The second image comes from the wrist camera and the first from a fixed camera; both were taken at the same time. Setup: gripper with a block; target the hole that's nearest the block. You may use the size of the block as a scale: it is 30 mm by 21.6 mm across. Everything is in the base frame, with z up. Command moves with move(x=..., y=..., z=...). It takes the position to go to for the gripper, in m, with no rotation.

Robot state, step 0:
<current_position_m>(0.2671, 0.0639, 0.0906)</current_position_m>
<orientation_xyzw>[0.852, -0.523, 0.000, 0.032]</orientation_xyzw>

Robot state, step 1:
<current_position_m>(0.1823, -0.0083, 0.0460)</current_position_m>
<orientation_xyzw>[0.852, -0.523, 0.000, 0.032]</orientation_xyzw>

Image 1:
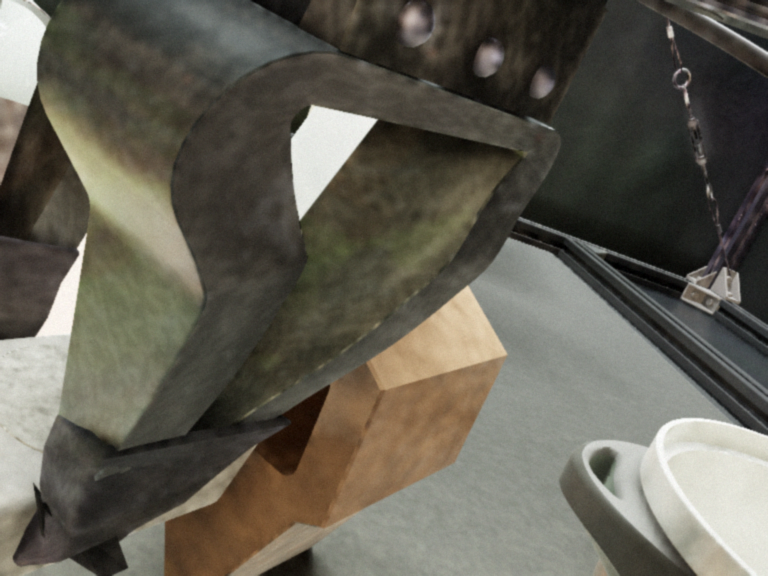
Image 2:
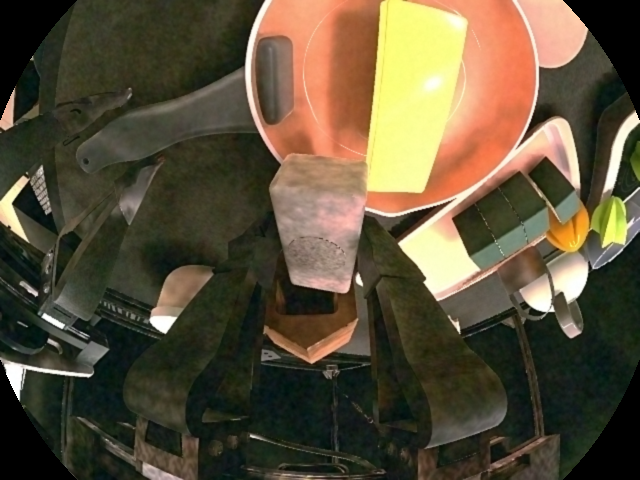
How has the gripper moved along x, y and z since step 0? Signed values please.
(-0.0848, -0.0722, -0.0446)
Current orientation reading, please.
[0.852, -0.523, 0.000, 0.032]
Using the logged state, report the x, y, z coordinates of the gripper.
(0.1823, -0.0083, 0.0460)
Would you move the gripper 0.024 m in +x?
move(x=0.2063, y=-0.0083, z=0.0460)
